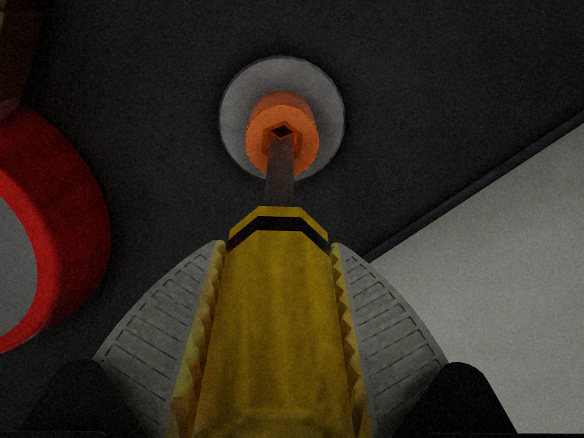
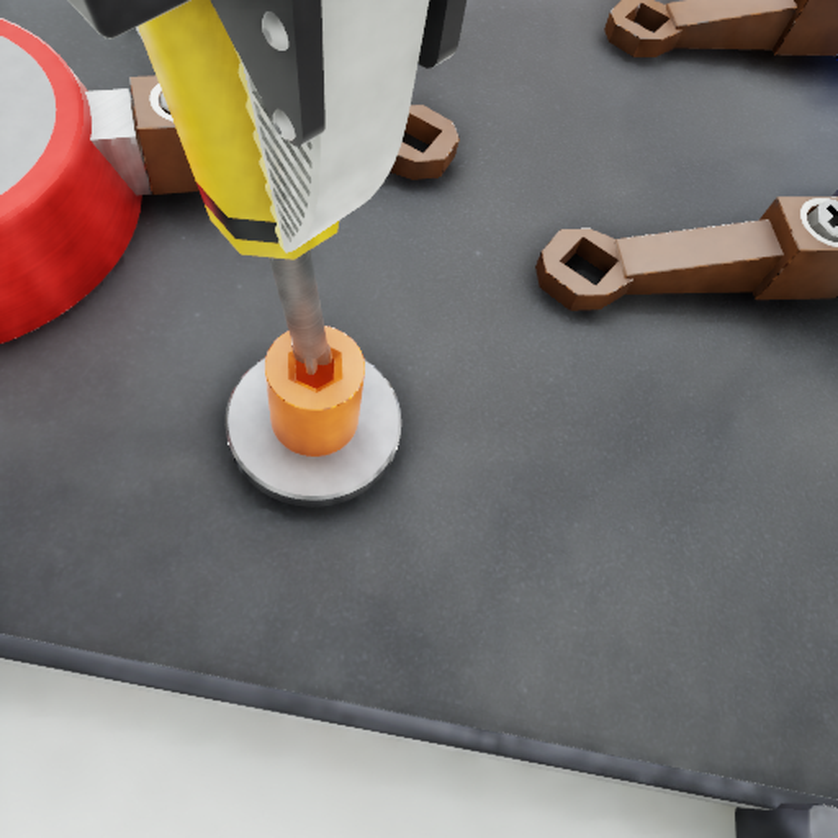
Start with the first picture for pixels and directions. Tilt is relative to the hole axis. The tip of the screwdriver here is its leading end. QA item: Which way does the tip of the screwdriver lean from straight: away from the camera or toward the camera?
The tip leans 7° toward the camera.
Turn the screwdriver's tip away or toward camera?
away
